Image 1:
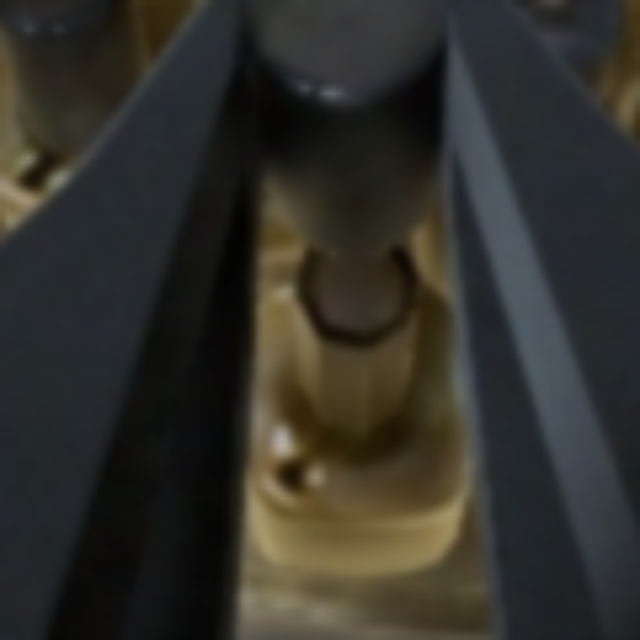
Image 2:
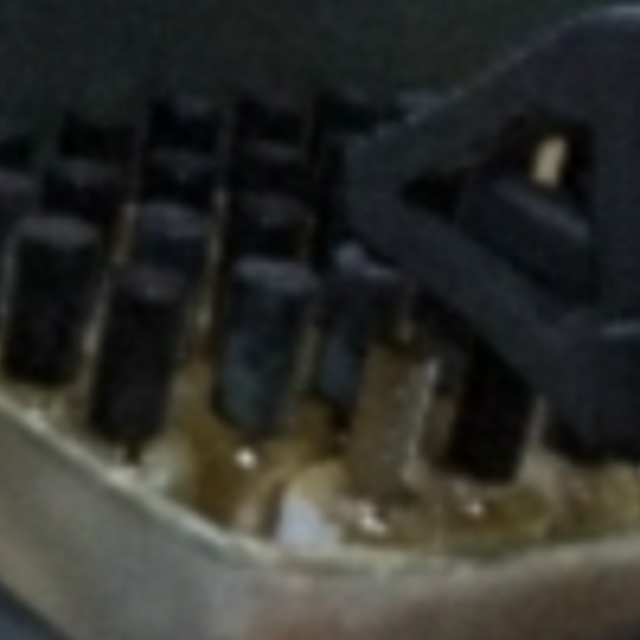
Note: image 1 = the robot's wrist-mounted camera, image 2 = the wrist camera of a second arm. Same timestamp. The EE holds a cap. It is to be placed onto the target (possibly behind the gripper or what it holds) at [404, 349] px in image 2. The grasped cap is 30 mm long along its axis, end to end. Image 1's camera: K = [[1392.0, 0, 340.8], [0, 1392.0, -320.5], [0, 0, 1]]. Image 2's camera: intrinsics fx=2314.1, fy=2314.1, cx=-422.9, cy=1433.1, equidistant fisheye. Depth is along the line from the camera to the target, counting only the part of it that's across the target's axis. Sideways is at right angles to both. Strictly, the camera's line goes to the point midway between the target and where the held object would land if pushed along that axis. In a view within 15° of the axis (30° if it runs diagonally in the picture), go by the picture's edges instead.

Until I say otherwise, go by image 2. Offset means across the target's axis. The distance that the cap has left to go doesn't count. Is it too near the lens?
No
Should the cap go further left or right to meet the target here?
right
